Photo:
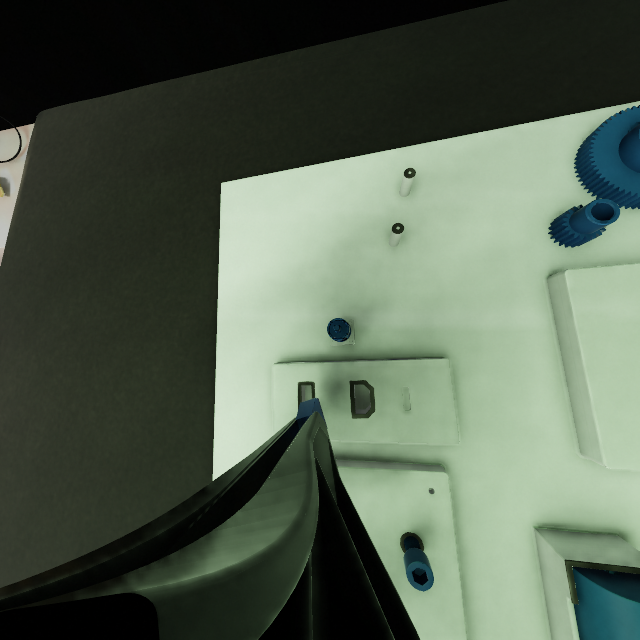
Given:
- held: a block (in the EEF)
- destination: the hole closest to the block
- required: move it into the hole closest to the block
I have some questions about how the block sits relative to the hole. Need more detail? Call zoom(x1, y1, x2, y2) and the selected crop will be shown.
zoom(270, 370, 370, 470)
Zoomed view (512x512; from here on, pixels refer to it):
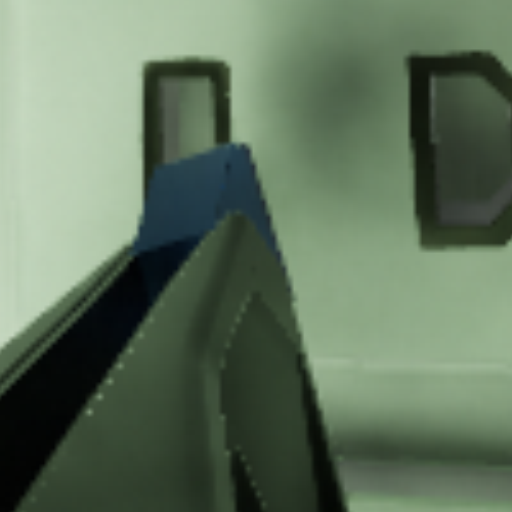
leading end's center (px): x=246, y=228
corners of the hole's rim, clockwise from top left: x=158, y=78, x=212, y=78, x=217, y=232, x=161, y=231
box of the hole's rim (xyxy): [158, 78, 217, 232]
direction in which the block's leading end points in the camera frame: [0.22, 0.17, 0.96]

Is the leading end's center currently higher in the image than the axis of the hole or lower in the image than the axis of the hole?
lower

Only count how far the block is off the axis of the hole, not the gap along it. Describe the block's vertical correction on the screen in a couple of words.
Move it up

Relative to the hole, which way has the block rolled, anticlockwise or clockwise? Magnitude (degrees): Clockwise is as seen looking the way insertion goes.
anticlockwise, 16.6°

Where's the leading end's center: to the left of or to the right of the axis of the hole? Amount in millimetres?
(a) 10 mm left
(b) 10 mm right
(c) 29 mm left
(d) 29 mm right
b

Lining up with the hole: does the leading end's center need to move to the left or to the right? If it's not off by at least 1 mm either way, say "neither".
left
